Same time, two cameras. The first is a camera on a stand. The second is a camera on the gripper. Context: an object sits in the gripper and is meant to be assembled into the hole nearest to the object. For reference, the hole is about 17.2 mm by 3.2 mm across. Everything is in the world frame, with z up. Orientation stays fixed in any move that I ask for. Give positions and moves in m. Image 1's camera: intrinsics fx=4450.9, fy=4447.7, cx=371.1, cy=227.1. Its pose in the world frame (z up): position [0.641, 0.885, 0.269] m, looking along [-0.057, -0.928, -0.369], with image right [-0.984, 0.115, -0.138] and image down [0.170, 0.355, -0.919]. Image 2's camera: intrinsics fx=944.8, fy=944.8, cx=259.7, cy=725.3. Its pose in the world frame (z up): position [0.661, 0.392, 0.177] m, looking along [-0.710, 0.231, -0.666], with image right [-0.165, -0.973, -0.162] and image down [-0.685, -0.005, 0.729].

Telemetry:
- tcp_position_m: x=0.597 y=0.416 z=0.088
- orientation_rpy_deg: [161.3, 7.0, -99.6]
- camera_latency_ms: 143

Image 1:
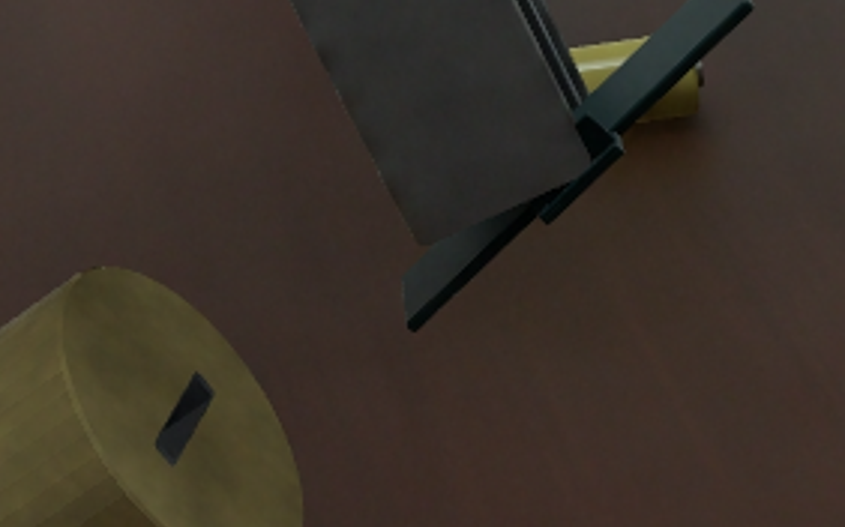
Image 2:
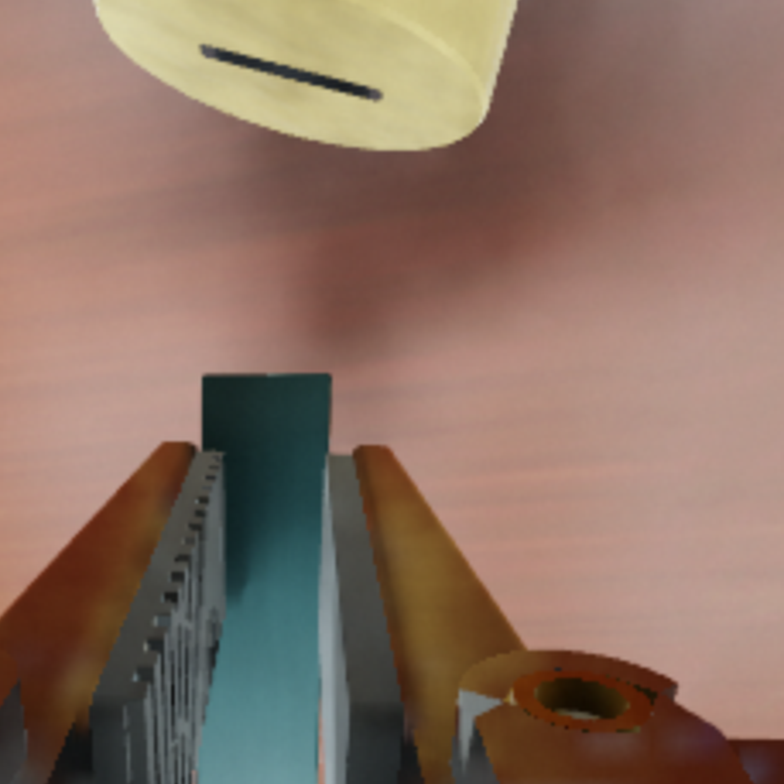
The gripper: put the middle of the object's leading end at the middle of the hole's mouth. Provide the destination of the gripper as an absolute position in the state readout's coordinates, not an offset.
x=0.624 y=0.411 z=0.077

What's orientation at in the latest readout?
[161.3, 7.0, -99.6]
